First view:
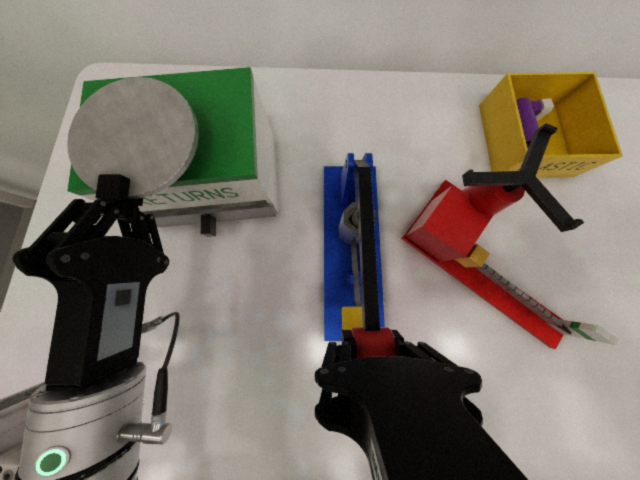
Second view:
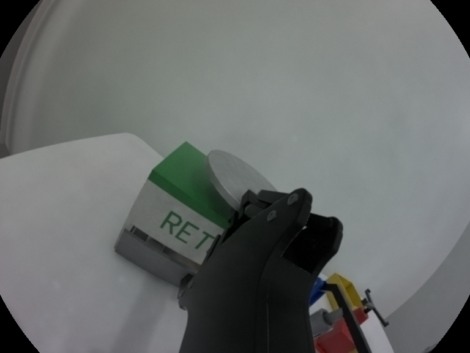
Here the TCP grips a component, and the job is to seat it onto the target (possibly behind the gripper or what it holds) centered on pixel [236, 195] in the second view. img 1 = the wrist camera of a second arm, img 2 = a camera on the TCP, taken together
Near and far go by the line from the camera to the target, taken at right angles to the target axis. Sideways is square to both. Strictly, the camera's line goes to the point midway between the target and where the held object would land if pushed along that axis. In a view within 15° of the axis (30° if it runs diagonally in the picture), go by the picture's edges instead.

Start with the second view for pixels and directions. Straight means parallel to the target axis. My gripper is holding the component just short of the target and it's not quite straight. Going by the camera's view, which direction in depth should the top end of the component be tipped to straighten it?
Away from the camera
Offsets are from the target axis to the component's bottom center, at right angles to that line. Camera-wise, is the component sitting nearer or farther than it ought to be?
nearer
